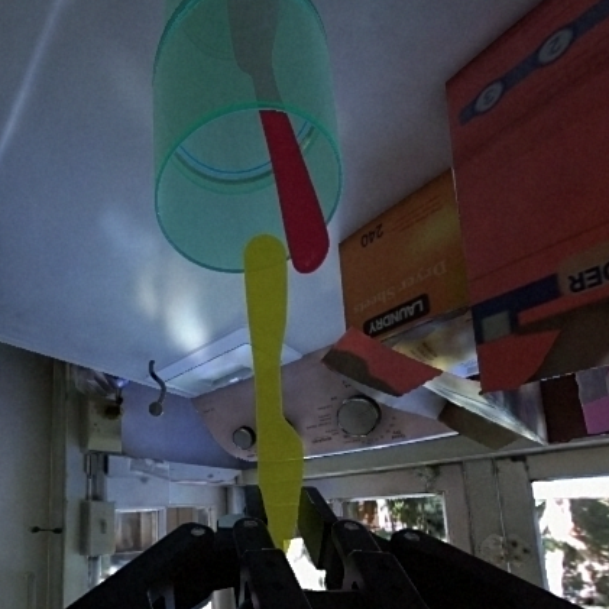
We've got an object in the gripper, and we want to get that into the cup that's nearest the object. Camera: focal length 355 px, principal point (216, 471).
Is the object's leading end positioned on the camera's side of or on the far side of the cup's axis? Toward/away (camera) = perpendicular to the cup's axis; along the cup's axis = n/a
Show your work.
Leading end at (263, 235), cup at (247, 210)
Gap along the axis ≈ 0.3 mm
Pushed straight in, it lands at (263, 234)
Its miss has a component of 26.7 px away from the camera
Scale that way ≈ 1.69 px/mm
Offset = 26.7 / 1.69 = 15.8 mm
Answer: Far side
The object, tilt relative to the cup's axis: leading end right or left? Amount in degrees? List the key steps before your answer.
Leading end at (263, 235)
50 mm back along its center line: (267, 331)
If it were straight, that would be at (269, 327)
The difference has a component of 1.9 px left
At about 2.06 px/mm, that's 1.9 / 2.06 = 0.9 mm
Its rear end leans asin(0.9 / 50) = 1° that way, so its leading end points right
Answer: 1 deg right
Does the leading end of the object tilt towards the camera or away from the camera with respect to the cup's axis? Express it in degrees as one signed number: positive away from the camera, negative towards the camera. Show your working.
If it were straight, the object would be seen about 49° from end-on
It's seen about 54° from end-on
Its rear end leans 54 - 49 = 5° away from the camera, so its leading end points towards the camera
Answer: -5
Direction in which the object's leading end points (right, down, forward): [-0.03, -1.00, 0.06]
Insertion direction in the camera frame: [-0.04, -0.99, 0.14]
